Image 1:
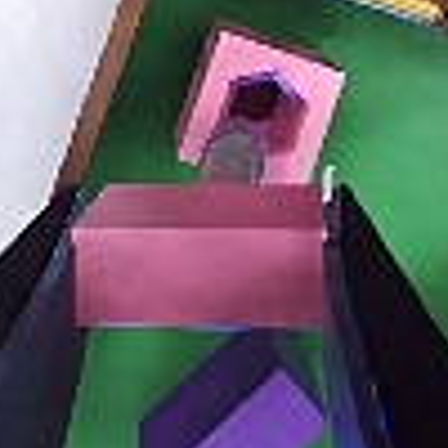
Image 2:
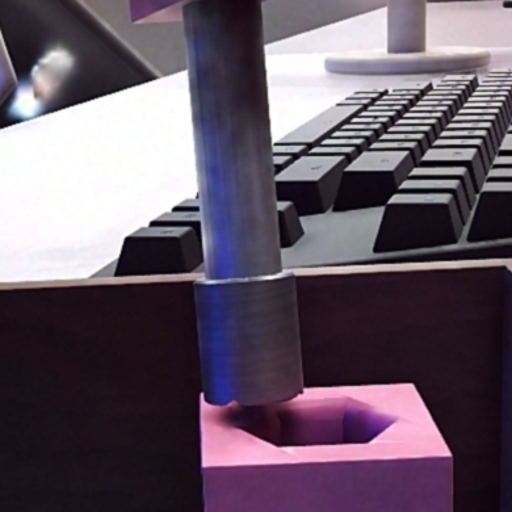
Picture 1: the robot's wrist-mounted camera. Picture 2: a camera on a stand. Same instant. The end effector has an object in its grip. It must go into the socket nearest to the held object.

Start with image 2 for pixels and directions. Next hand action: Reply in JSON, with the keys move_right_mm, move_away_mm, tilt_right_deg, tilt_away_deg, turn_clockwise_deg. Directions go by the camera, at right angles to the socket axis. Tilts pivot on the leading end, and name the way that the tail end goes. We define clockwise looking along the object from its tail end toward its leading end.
{"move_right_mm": 6.8, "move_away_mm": -2.7, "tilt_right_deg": 3, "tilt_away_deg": -8, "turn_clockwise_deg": 0}
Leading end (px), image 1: (236, 146)
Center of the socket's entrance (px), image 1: (262, 115)
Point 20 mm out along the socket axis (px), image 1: (275, 141)
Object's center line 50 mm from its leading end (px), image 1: (209, 241)
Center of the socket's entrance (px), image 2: (315, 421)
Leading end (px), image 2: (254, 398)
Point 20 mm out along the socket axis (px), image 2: (311, 245)
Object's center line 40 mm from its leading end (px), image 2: (224, 39)
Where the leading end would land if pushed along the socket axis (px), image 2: (254, 415)
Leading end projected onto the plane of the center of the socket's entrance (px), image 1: (236, 143)

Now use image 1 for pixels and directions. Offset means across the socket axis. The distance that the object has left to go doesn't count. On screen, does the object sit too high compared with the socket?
No
